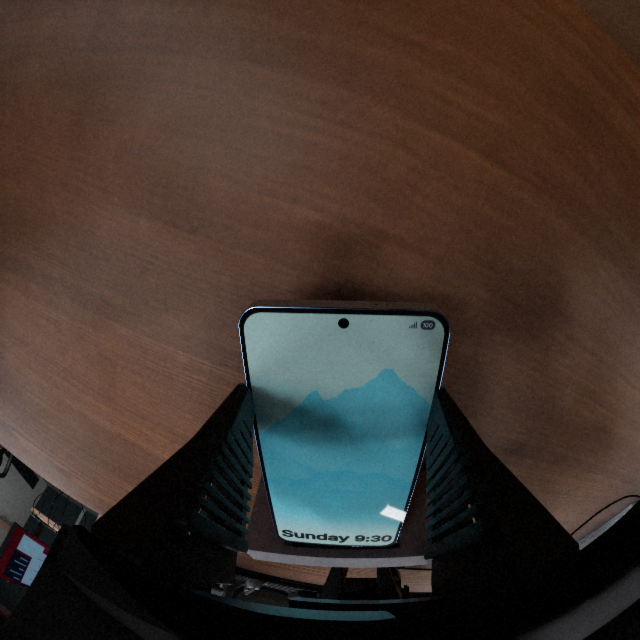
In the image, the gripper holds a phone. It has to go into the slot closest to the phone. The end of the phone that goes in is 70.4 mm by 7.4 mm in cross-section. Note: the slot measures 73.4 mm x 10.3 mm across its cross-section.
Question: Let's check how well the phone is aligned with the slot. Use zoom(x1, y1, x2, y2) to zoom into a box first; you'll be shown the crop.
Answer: zoom(140, 250, 480, 590)
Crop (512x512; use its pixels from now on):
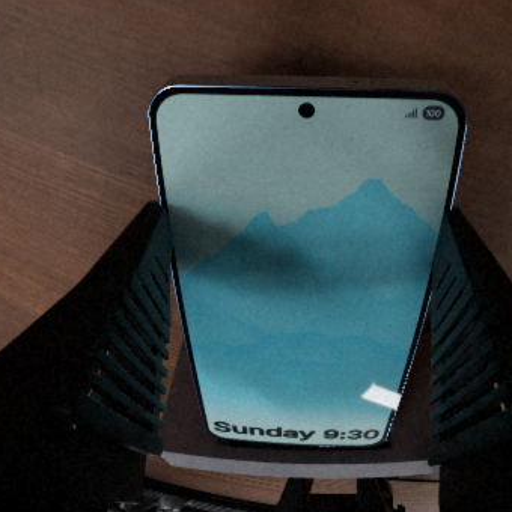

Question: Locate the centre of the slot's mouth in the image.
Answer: [303, 439]

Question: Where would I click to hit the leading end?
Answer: [294, 438]

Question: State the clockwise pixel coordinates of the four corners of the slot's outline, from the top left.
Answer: [219, 424], [392, 426], [393, 448], [215, 445]

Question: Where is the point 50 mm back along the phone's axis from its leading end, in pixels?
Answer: [298, 369]

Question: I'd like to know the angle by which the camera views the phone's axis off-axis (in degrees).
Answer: 28.0 degrees

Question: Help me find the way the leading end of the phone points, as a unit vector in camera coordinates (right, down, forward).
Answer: [0.01, 0.93, 0.37]

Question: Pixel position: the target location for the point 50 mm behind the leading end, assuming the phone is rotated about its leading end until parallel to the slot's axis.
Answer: [273, 390]

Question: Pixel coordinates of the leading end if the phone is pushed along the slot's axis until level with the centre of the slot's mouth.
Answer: [297, 444]

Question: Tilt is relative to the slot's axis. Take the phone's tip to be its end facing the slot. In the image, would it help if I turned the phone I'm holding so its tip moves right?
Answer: Yes

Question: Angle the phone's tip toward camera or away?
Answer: away

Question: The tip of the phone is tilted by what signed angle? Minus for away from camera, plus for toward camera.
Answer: +5.7°

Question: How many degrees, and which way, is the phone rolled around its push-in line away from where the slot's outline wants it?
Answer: 1.7° counterclockwise.

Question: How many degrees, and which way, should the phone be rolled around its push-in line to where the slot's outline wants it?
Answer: 1.7° clockwise.

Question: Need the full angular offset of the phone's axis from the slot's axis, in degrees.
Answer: 13.0 degrees
